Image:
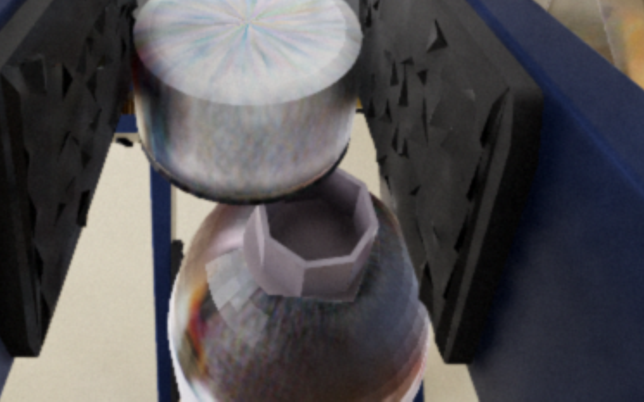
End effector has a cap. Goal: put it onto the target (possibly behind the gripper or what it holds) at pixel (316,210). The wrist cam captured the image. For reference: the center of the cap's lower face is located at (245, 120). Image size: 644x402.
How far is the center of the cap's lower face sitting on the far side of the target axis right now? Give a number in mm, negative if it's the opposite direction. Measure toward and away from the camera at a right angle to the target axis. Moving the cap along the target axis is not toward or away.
-12.6
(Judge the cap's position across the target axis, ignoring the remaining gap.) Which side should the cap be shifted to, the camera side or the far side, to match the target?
The far side, 12.6 mm.
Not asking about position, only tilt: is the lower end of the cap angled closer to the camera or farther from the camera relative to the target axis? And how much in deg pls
8 degrees closer
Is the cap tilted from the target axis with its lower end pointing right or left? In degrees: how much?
1 degree right
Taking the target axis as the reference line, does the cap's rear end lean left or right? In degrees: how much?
1 degree left
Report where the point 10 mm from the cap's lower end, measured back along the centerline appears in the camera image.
(246, 69)
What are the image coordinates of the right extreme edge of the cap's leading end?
(351, 131)
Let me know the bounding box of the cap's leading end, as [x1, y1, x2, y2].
[138, 53, 350, 205]
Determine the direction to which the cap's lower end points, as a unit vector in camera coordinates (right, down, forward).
[-0.03, 0.77, 0.63]
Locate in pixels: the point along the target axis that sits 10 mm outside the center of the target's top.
(321, 186)
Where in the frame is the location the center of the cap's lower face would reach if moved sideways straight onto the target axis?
(343, 69)
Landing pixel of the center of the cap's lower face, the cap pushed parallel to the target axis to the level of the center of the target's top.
(242, 256)
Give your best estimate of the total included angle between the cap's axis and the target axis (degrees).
8
